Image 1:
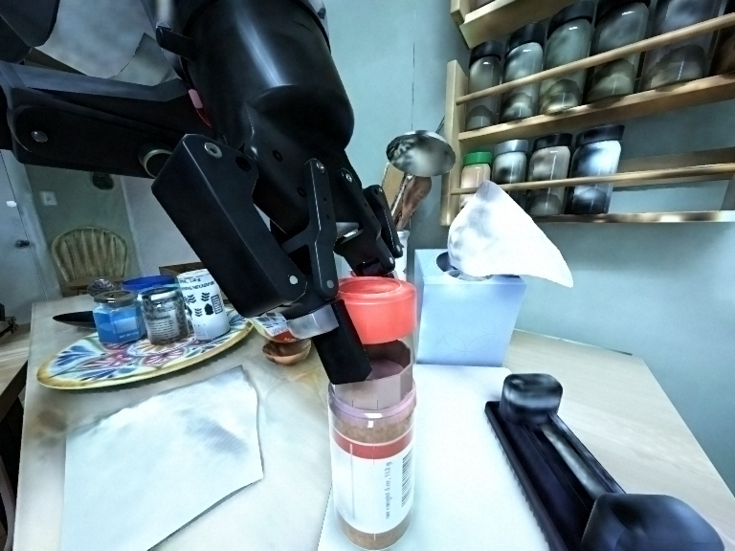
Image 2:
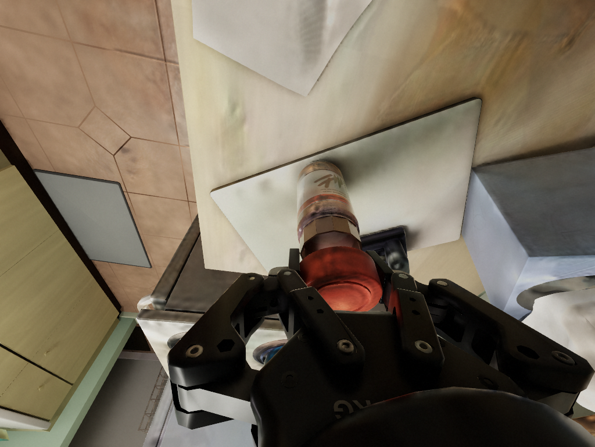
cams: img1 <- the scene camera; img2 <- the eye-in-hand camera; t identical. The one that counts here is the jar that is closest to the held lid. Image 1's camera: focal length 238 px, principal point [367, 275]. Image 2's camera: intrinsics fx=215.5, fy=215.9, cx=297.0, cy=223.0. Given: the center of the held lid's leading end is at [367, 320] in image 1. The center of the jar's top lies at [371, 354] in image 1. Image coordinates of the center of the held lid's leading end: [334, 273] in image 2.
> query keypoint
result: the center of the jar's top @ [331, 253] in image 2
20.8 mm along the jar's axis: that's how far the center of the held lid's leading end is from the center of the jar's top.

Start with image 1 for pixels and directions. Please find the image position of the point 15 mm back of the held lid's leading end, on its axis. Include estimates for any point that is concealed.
[366, 295]
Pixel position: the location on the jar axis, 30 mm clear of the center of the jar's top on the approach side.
[370, 305]
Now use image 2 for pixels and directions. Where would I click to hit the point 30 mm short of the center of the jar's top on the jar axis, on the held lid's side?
[336, 286]
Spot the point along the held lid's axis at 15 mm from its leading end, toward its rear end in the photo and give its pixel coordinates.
[338, 292]
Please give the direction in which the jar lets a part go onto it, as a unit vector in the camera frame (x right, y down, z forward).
[0.00, -0.64, 0.77]
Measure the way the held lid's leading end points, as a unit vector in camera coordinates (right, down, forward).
[-0.01, -0.64, 0.77]
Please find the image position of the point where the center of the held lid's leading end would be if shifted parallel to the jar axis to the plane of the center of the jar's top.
[331, 251]
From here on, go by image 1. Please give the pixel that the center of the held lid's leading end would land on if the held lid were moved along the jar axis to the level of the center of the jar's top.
[367, 353]
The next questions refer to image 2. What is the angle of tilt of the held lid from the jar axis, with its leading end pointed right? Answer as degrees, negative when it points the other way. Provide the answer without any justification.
-0.6
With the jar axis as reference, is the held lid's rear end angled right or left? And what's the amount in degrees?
right, 0.6 degrees
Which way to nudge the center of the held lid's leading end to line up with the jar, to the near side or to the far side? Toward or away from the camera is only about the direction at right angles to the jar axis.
far side
